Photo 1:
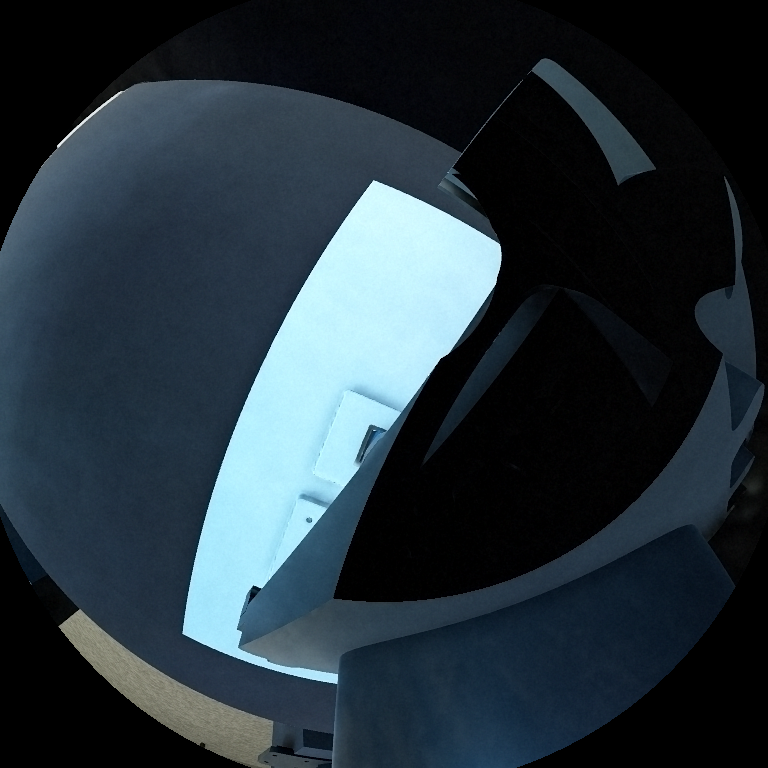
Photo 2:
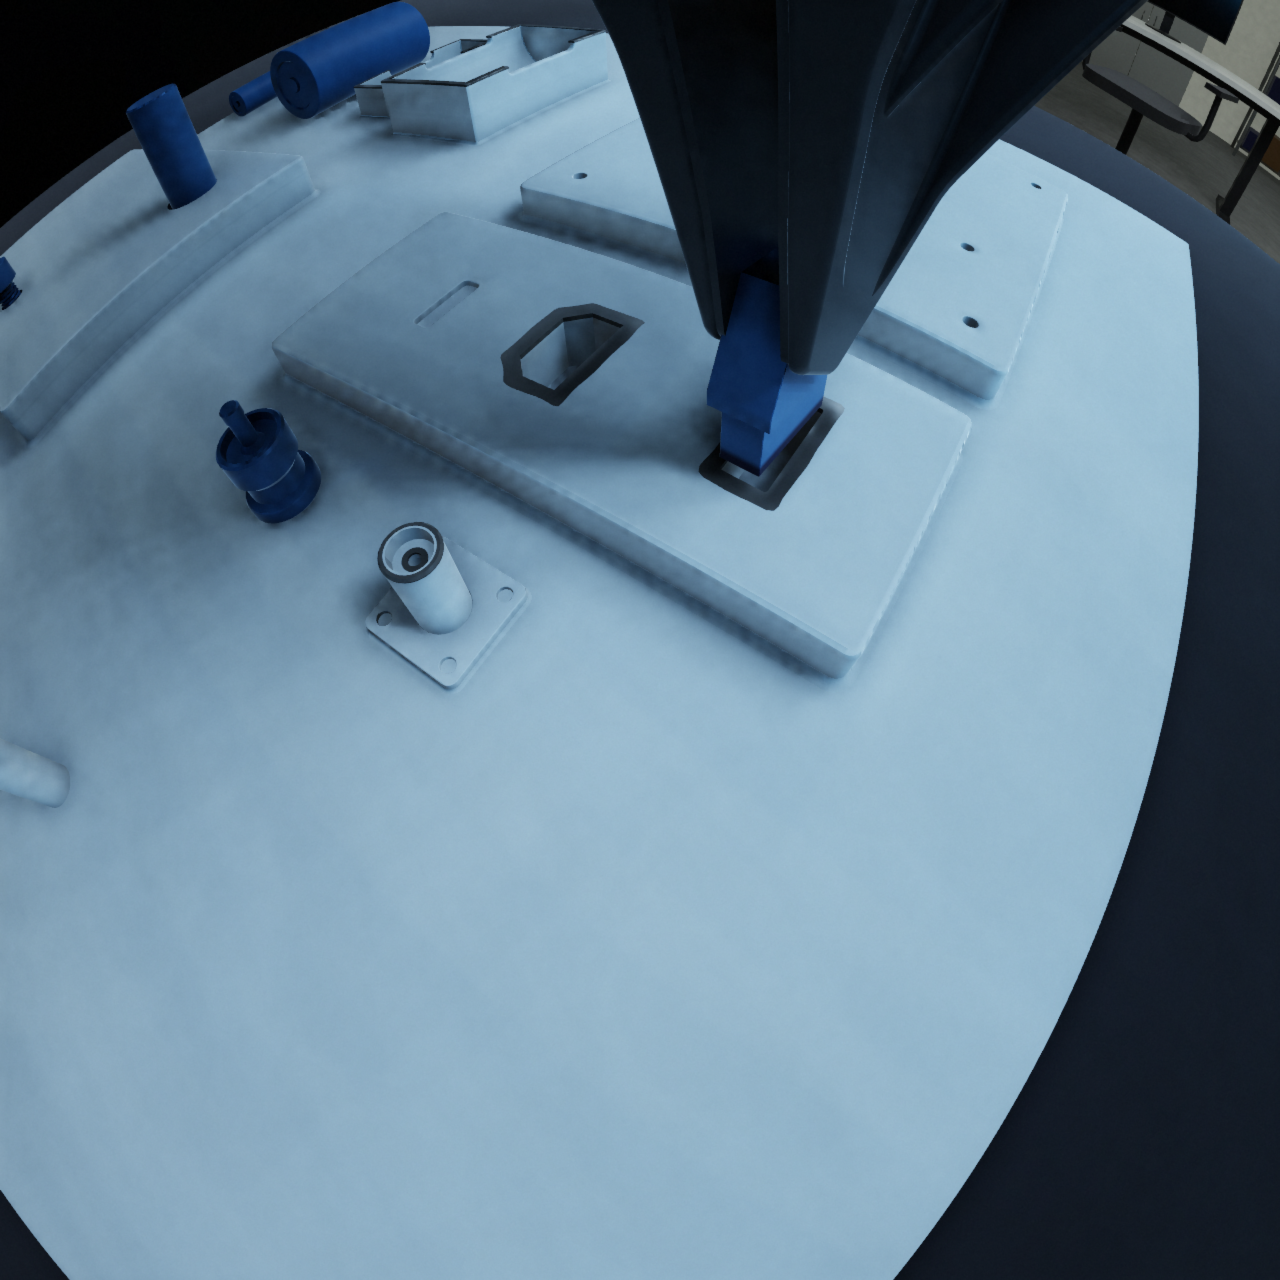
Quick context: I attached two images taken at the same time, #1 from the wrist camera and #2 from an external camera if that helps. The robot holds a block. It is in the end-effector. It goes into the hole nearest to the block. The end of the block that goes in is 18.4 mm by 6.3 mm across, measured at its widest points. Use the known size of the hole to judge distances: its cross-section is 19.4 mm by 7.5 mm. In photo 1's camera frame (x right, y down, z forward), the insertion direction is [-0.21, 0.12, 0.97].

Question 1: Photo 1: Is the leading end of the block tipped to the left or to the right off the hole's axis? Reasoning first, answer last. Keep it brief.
Leading end at [373, 449]
10 mm back along its center line: [377, 452]
If it were straight, that would be at [376, 451]
The difference has a component of 1.2 px to the right
At about 1.95 px/mm, that's 1.2 / 1.95 = 0.6 mm
Its rear end leans asin(0.6 / 10) = 3° that way, so its leading end points to the left
=> left
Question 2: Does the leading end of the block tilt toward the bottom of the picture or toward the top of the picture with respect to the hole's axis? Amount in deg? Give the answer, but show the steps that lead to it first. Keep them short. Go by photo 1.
Leading end at [373, 449]
10 mm back along its center line: [377, 452]
If it were straight, that would be at [376, 451]
The difference has a component of 1.3 px toward the bottom of the picture
At about 1.96 px/mm, that's 1.3 / 1.96 = 0.7 mm
Its rear end leans asin(0.7 / 10) = 4° that way, so its leading end points toward the top of the picture
=> up, 4°
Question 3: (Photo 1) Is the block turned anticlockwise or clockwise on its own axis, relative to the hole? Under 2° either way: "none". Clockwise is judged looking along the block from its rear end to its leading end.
clockwise
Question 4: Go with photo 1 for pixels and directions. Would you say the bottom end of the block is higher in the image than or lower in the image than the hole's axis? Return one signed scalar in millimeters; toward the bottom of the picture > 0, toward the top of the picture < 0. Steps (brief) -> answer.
Leading end at [373, 449], hole at [371, 448]
Gap along the axis ≈ 1.5 mm
Pushed straight in, it lands at [372, 448]
Its miss has a component of 0.4 px toward the bottom of the picture
Scale that way ≈ 1.82 px/mm
Offset = 0.4 / 1.82 = 0.2 mm
=> 0.2
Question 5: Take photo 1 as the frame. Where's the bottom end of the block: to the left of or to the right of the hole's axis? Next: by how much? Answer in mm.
right, 0.4 mm
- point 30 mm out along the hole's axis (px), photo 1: [383, 455]
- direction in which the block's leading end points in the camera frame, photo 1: [-0.27, 0.05, 0.96]
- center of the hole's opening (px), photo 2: [774, 437]
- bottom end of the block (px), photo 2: [773, 429]
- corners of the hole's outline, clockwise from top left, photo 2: [781, 388], [825, 410], [766, 493], [718, 468]
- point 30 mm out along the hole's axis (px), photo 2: [812, 265]
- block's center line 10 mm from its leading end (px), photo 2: [779, 375]
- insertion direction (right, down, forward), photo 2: [0.01, 0.40, 0.92]
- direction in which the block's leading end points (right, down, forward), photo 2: [0.06, 0.47, 0.88]
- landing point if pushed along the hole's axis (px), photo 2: [771, 435]
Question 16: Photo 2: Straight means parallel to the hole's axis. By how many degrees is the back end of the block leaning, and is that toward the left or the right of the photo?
4°, toward the left.
